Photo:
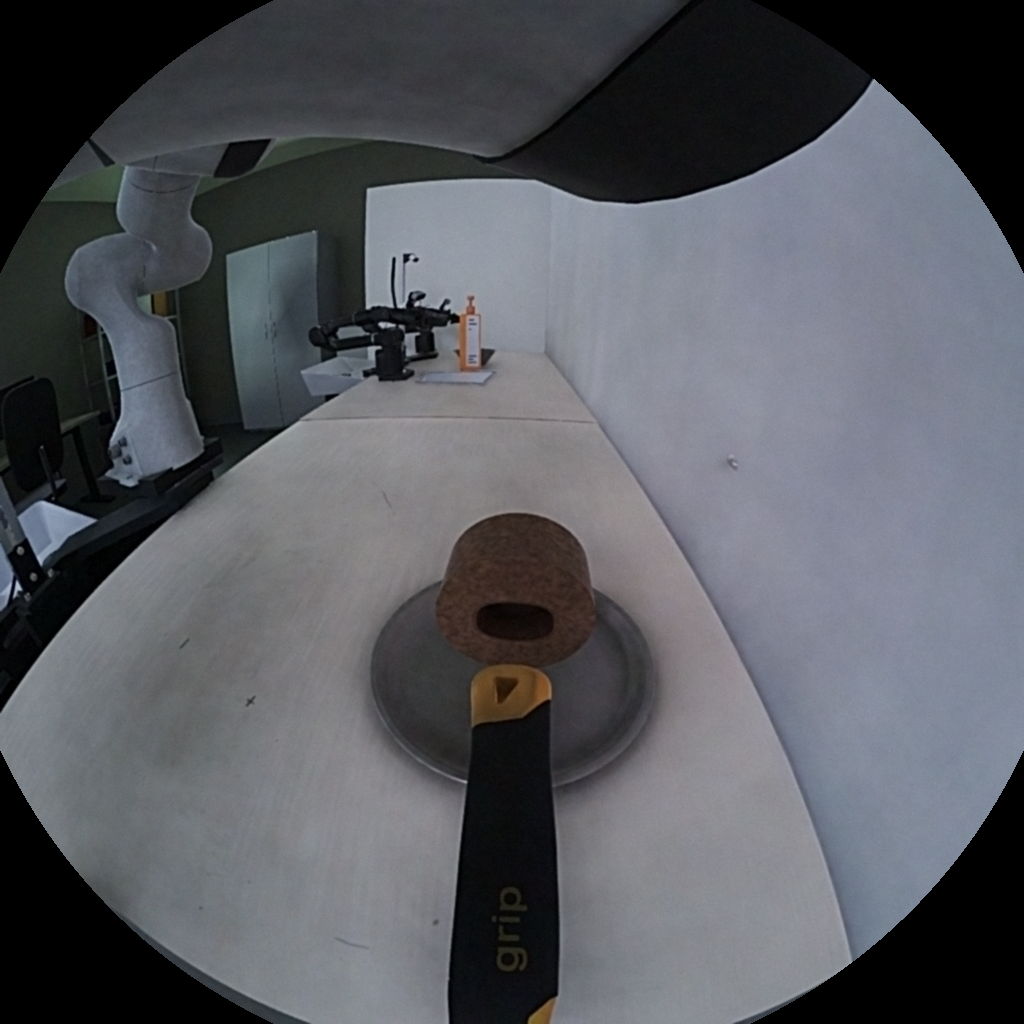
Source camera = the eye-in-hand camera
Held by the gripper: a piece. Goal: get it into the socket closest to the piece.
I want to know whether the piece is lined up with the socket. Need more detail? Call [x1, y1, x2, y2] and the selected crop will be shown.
[310, 520, 770, 980]
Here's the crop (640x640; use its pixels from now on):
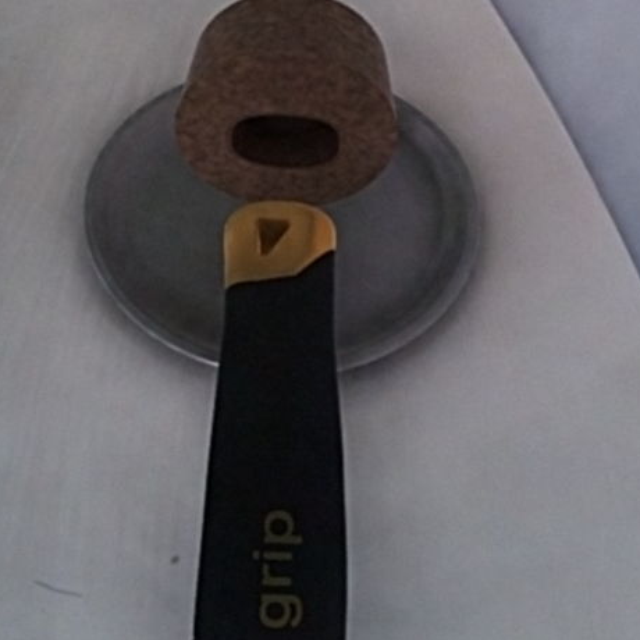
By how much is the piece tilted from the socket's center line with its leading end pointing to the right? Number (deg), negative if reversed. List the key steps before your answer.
Leading end at (280,217)
50 mm back along its center line: (275,342)
If it were straight, that would be at (270,349)
The difference has a component of 4.2 px to the right
At about 3.54 px/mm, that's 4.2 / 3.54 = 1.2 mm
Its tail end leans asin(1.2 / 50) = 1° that way, so its leading end points to the left
Answer: -1
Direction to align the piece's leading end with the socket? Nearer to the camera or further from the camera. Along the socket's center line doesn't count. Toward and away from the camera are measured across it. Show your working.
Leading end at (280,217), socket at (285,142)
Gap along the axis ≈ 29.3 mm
Pushed straight in, it lands at (284,156)
Its miss has a component of 13.8 px further from the camera
Scale that way ≈ 1.8 px/mm
Offset = 13.8 / 1.8 = 7.7 mm
Answer: nearer
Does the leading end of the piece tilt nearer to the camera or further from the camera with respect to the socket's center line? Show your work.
If it were straight, the piece would be seen about 54° from end-on
It's seen about 48° from end-on
Its tail end leans 54 - 48 = 6° nearer to the camera, so its leading end points further from the camera
Answer: further
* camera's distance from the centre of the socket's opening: 20.5 cm
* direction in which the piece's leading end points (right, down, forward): [0.03, -0.40, 0.92]
